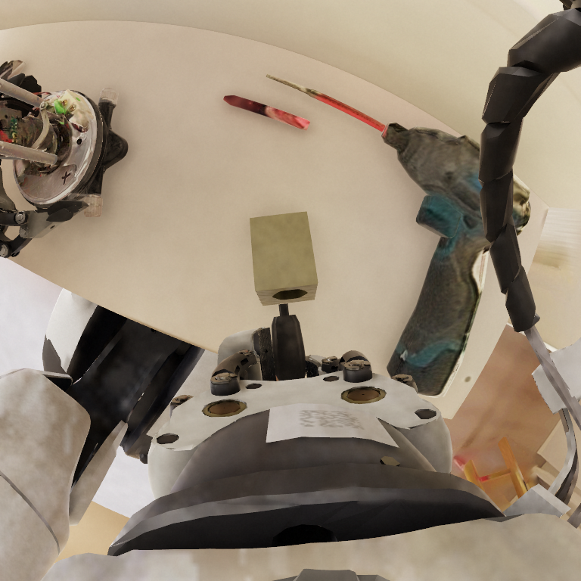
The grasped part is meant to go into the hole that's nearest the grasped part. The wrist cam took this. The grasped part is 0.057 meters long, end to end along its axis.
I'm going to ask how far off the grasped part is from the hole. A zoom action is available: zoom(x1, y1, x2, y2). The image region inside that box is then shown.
zoom(220, 260, 350, 390)
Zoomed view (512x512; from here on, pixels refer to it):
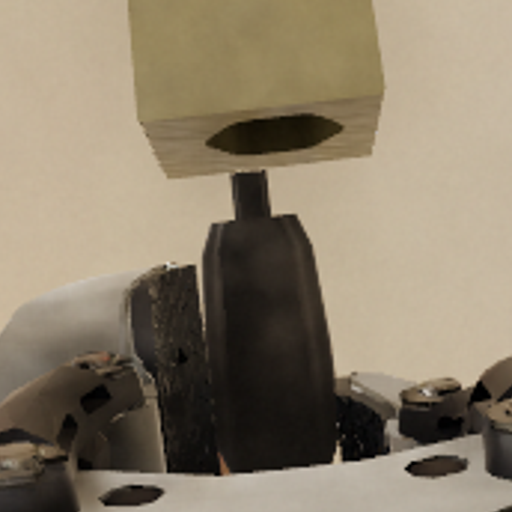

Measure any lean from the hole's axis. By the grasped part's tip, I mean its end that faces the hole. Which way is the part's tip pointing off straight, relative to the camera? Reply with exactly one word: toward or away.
toward

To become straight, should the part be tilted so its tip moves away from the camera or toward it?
It should be tilted so its tip moves away from the camera.

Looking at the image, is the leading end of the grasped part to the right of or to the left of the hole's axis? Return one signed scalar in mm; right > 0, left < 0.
-4.6

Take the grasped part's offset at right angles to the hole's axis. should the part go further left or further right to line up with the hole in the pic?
further right
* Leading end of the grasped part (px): [248, 172]
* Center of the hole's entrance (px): [274, 135]
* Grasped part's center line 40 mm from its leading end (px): [277, 433]
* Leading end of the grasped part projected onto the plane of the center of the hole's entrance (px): [244, 142]
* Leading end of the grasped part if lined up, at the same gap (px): [278, 166]
